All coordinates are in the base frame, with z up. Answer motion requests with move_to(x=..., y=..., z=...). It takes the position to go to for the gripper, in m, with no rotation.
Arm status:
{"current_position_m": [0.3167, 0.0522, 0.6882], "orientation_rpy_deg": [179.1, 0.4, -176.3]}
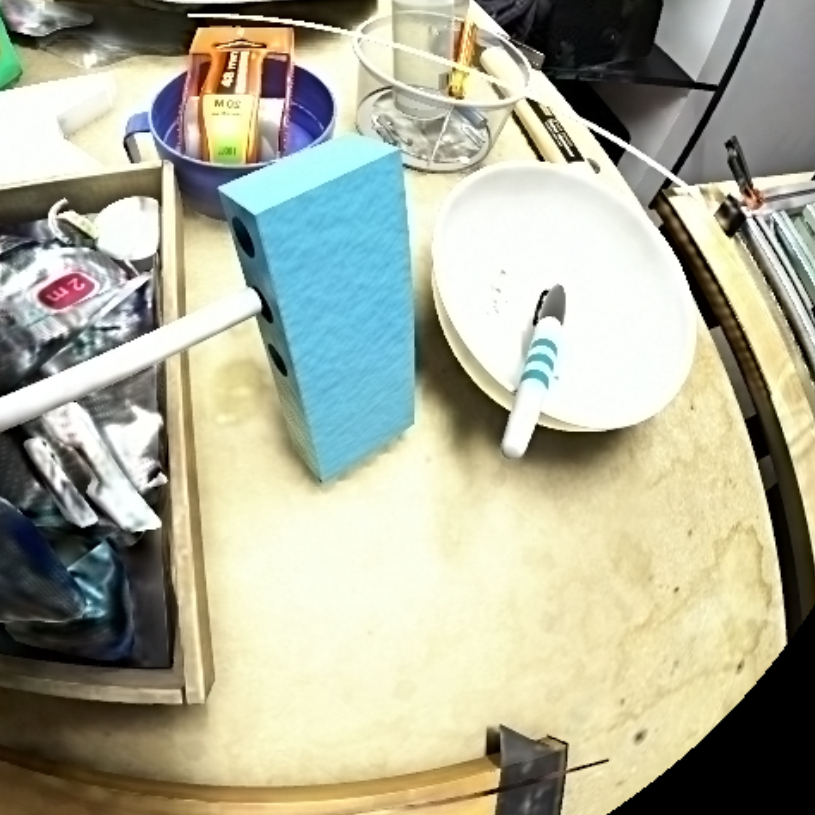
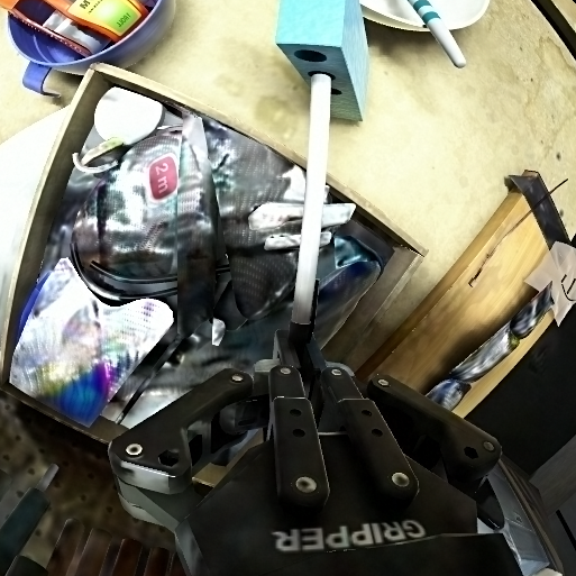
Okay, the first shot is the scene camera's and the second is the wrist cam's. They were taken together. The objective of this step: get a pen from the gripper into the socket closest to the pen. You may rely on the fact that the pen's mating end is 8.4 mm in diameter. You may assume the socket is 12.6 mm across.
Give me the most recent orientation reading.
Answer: [179.1, 0.4, -176.3]
